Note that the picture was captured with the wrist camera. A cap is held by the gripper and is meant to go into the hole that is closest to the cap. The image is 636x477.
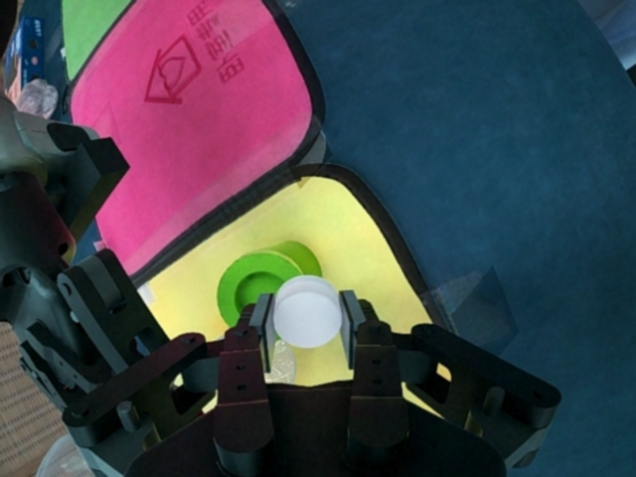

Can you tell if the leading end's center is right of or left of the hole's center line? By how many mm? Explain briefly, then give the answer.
Leading end at [307, 303], hole at [262, 299]
Gap along the axis ≈ 27.5 mm
Pushed straight in, it lands at [303, 290]
Its miss has a component of 40.9 px right
Scale that way ≈ 1.72 px/mm
Offset = 40.9 / 1.72 = 23.8 mm
=> 23.8 mm right
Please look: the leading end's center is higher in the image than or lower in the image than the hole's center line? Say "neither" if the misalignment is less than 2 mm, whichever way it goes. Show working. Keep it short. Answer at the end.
Leading end at [307, 303], hole at [262, 299]
Gap along the axis ≈ 27.5 mm
Pushed straight in, it lands at [303, 290]
Its miss has a component of 8.6 px up in the image
Scale that way ≈ 1.66 px/mm
Offset = 8.6 / 1.66 = 5.2 mm
=> Higher
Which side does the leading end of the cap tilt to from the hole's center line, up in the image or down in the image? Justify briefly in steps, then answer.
Leading end at [307, 303]
10 mm back along its center line: [307, 314]
If it were straight, that would be at [308, 309]
The difference has a component of 5.3 px down in the image
At about 2.01 px/mm, that's 5.3 / 2.01 = 2.6 mm
Its tail end leans asin(2.6 / 10) = 15° that way, so its leading end points up in the image
=> Up
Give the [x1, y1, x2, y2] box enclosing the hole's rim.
[234, 271, 291, 326]
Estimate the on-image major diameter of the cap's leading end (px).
64
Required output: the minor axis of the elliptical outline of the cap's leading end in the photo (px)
54
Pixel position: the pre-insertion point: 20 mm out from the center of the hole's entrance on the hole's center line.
[260, 309]
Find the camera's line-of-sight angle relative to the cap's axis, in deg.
31
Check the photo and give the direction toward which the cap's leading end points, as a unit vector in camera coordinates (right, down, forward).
[-0.05, -0.34, 0.94]
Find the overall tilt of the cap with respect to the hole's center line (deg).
16
